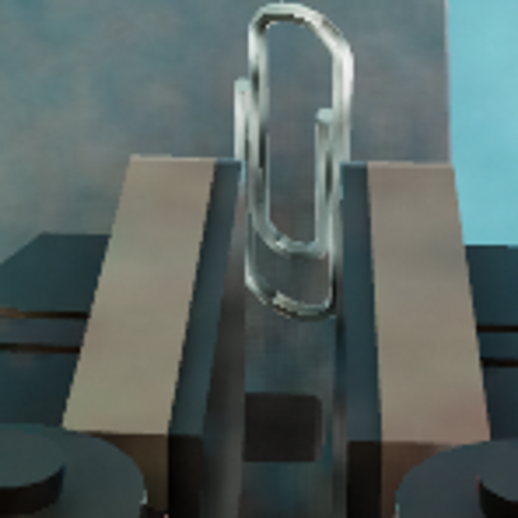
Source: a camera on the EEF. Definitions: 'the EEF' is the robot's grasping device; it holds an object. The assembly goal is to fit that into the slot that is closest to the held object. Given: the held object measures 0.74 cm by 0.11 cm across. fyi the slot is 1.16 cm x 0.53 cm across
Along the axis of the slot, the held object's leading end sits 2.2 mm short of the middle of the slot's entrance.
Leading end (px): [291, 314]
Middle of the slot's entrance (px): [233, 426]
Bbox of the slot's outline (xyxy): [138, 390, 326, 463]
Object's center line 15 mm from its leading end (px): [291, 159]
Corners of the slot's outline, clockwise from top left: [143, 390], [326, 394], [325, 463], [138, 458]
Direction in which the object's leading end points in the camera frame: [0.03, 0.70, 0.72]
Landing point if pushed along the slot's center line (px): [291, 335]

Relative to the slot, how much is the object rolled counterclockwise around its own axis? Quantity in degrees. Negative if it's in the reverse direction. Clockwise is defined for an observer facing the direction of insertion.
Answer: -24

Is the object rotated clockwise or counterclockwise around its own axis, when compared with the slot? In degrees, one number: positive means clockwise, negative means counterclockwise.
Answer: 24

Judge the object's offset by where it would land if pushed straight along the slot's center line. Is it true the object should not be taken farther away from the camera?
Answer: Yes

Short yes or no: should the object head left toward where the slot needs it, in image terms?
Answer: Yes

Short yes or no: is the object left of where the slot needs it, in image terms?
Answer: No

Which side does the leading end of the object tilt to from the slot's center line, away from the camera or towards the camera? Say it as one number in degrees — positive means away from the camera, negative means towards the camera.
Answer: 0

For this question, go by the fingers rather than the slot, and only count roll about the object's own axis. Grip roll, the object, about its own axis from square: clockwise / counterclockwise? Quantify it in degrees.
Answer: 24° clockwise
